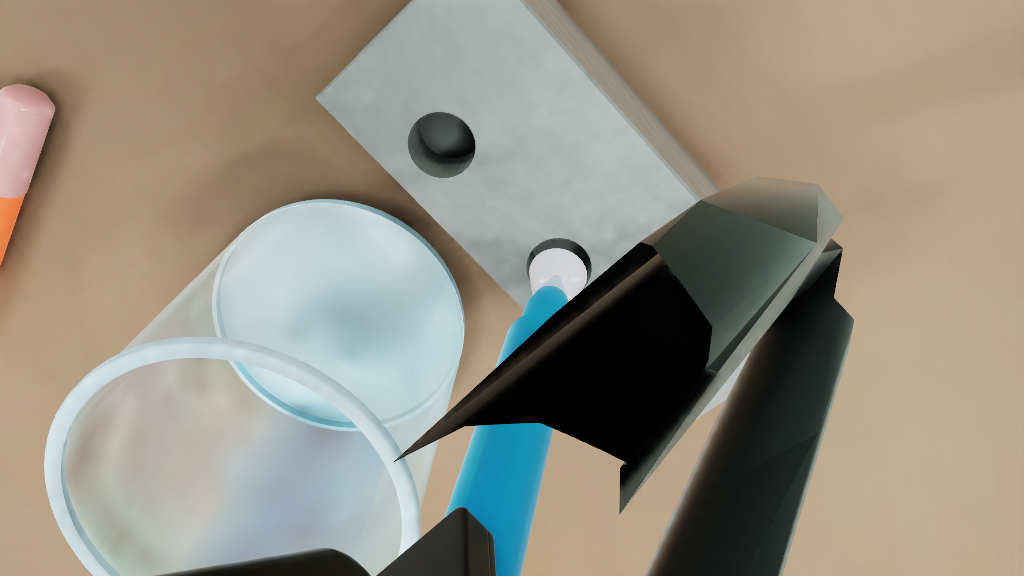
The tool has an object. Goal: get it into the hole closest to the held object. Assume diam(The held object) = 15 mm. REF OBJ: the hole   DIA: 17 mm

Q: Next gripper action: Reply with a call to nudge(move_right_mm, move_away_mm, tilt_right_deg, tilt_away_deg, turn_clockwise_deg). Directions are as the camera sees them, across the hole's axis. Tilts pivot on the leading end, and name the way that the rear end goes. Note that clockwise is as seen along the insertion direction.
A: nudge(-0.1, 0.3, 4, -4, 0)
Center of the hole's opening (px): (558, 268)
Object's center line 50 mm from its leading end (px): (528, 378)
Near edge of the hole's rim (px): (562, 238)
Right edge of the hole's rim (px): (591, 272)
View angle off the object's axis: 28.5°
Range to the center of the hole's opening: 24.7 cm
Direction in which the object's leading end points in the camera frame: [0.17, -0.48, 0.86]
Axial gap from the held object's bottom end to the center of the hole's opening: 2.2 mm
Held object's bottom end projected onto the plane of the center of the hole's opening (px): (559, 267)
